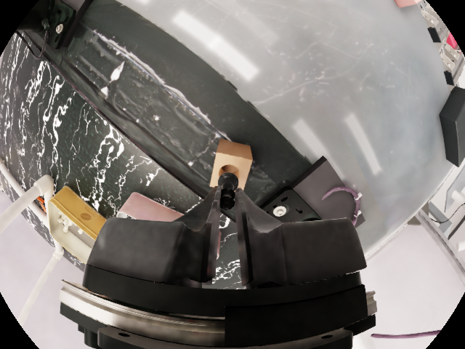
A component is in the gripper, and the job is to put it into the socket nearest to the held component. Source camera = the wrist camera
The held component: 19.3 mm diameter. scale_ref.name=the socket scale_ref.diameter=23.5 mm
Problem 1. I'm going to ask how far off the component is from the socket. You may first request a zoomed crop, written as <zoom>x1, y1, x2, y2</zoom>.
<zoom>180, 130, 290, 240</zoom>
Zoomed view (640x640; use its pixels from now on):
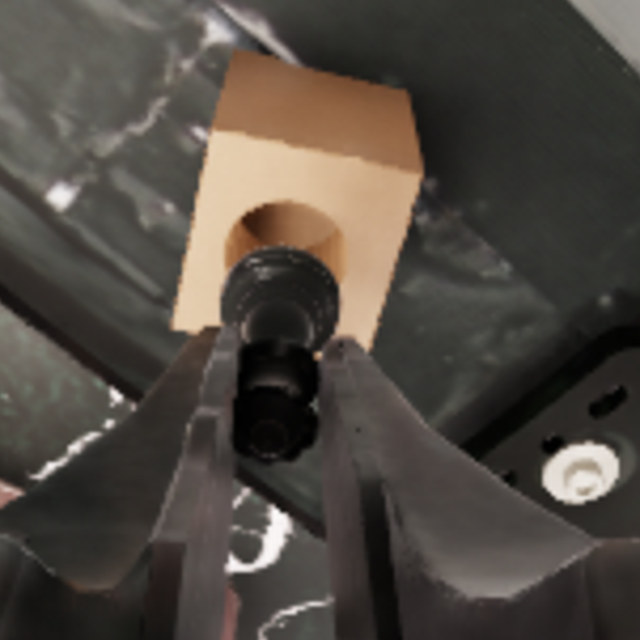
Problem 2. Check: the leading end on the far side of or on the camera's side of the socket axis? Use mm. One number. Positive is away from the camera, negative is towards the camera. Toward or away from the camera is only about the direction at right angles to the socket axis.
-8
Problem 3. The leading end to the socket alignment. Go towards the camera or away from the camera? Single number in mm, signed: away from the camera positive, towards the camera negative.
+8
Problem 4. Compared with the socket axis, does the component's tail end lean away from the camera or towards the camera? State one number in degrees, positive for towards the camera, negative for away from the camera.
+4
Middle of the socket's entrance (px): [285, 257]
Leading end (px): [280, 299]
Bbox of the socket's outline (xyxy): [223, 200, 348, 310]
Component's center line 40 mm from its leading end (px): [268, 440]
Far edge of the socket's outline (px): [281, 310]
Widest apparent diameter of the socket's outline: 125 px
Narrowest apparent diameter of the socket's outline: 110 px
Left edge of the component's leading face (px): [220, 294]
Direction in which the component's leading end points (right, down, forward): [0.02, -0.41, 0.91]
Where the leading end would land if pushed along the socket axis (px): [287, 219]
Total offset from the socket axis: 8 mm
